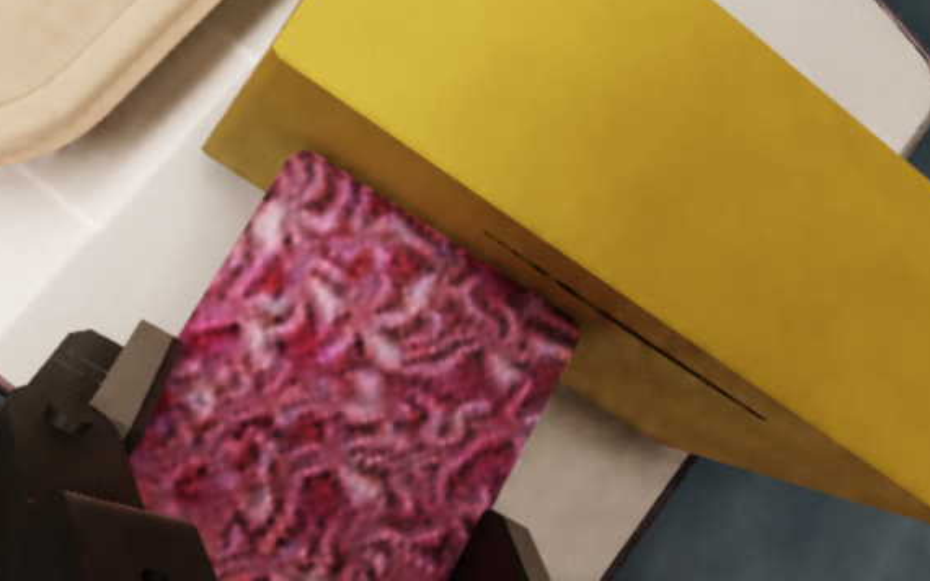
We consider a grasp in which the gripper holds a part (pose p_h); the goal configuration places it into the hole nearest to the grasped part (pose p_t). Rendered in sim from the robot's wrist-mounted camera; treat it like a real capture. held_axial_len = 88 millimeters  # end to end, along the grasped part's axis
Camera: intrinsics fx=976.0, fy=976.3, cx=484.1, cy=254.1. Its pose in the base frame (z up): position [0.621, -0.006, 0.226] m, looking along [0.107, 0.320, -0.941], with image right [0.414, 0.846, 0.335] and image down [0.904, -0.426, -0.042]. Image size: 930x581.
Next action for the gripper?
Tilt the part's rear end 3° toward the viewer, pivoting on its leading end. Move the part 32.1 mm to the right and 2.9 mm toward the viewer. Then guide it straight in.
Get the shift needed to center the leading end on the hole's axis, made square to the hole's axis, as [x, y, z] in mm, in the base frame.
[24.7, 15.9, 13.3]
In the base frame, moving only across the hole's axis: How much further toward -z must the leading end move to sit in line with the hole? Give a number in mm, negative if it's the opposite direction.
-13.3
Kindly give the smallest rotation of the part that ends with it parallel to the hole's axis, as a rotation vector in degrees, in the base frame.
[-2, -1, -1]
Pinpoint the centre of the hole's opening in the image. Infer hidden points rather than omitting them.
[629, 330]
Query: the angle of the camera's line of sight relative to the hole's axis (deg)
78°
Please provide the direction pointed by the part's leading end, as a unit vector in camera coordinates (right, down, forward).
[0.49, -0.86, 0.16]
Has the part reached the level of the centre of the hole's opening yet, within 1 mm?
Yes
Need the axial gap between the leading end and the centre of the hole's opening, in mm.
0.6 mm
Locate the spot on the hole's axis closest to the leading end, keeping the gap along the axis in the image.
[627, 333]
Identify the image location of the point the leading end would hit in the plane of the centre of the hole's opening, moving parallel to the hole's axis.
[450, 235]
